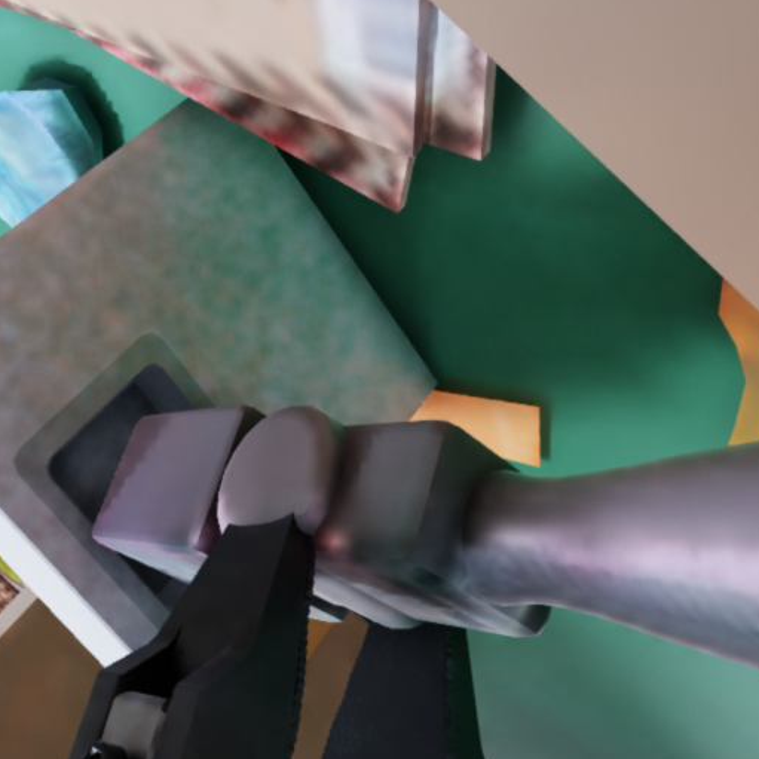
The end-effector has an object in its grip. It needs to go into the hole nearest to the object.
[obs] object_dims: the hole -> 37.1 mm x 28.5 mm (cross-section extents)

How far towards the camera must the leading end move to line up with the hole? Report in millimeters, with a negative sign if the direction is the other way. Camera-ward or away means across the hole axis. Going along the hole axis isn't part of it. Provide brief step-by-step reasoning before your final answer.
Leading end at x=182, y=509, hole at x=166, y=487
Gap along the axis ≈ 1.3 mm
Pushed straight in, it lands at x=178, y=509
Its miss has a component of 13.1 px away from the camera
Scale that way ≈ 4.97 px/mm
Offset = 13.1 / 4.97 = 2.6 mm
Final answer: 2.6
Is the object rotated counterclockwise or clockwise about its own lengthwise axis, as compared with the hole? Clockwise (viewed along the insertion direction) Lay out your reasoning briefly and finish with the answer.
Across its leading end, its midline runs from x=159, y=571 to x=203, y=452
Matched to the hole, that would run from x=141, y=557 to x=219, y=466
So it's rolled about 22° counterclockwise
Final answer: Counterclockwise
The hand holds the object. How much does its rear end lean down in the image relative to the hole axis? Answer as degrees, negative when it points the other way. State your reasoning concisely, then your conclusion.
Leading end at x=182, y=509
50 mm back along its center line: x=393, y=521
If it were straight, that would be at x=370, y=517
The difference has a component of 4.5 px down in the image
At about 7.95 px/mm, that's 4.5 / 7.95 = 0.6 mm
Its rear end leans asin(0.6 / 50) = 1° that way, so its leading end points up in the image
Final answer: 1
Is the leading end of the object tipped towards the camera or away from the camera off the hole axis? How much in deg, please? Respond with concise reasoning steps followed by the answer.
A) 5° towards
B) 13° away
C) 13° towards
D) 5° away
If it were straight, the object would be seen about 28° from end-on
It's seen about 33° from end-on
Its rear end leans 33 - 28 = 5° away from the camera, so its leading end points towards the camera
Final answer: A
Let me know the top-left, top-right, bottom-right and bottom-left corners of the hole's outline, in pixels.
x=40, y=466, x=154, y=357, x=273, y=506, x=178, y=621
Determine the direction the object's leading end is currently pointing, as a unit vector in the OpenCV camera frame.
[-0.60, 0.10, 0.80]
